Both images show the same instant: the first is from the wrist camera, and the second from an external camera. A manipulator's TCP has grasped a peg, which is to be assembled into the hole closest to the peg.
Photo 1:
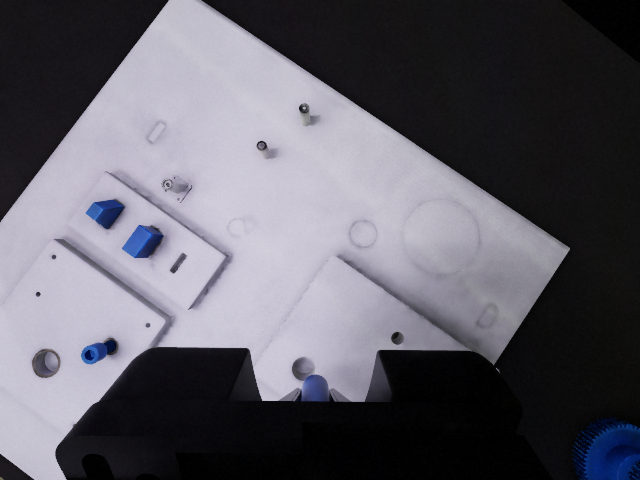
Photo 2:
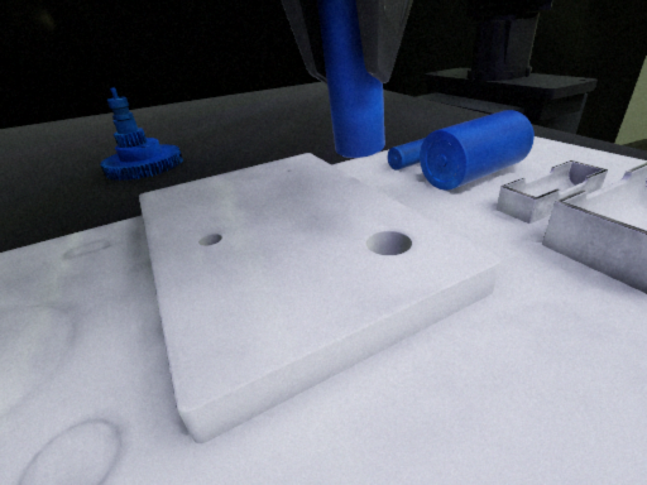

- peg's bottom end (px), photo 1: [315, 388]
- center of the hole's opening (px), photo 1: [303, 369]
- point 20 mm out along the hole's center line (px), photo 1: [301, 381]
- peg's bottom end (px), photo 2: [360, 148]
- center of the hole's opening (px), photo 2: [388, 242]
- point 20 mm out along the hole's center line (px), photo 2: [389, 193]
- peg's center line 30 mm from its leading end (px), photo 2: [352, 43]
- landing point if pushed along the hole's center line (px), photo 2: [362, 241]
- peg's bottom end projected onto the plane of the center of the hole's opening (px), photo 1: [316, 364]
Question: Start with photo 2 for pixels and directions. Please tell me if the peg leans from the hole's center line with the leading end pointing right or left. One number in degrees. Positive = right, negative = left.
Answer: 2
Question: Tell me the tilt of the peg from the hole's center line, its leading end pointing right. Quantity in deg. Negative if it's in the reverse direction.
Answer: 2
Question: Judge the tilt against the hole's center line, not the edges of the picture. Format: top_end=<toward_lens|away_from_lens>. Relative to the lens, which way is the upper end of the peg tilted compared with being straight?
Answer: top_end=toward_lens
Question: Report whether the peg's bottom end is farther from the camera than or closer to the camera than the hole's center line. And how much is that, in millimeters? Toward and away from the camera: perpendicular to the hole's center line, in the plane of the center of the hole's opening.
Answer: farther, 0.2 mm
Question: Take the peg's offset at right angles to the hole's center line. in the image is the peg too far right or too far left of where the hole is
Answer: too far left
